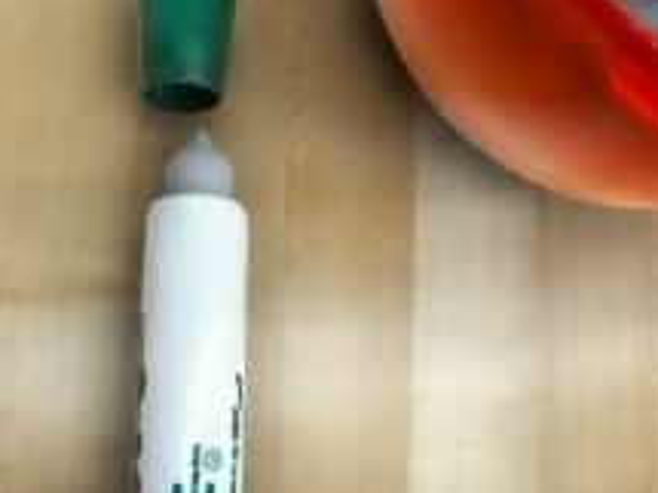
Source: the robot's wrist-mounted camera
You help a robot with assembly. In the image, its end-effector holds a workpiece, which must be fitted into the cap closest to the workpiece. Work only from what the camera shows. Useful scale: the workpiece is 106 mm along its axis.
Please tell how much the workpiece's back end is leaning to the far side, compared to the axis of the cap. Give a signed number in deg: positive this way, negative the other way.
-1

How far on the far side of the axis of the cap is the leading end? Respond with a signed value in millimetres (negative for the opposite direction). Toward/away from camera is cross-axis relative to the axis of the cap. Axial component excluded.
-0.1

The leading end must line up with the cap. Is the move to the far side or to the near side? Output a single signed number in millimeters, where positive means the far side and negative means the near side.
+0.1

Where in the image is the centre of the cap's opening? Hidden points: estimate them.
(182, 98)

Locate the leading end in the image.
(200, 127)

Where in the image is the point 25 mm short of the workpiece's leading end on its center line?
(195, 263)

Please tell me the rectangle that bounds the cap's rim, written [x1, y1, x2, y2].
[143, 82, 220, 112]

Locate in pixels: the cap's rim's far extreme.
(181, 112)

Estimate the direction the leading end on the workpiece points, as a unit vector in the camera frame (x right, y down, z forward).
[0.04, -0.90, 0.44]

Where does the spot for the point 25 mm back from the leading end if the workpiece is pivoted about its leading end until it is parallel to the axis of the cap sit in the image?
(195, 263)

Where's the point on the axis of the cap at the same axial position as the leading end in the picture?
(180, 127)

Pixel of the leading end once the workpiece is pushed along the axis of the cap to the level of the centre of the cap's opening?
(201, 98)
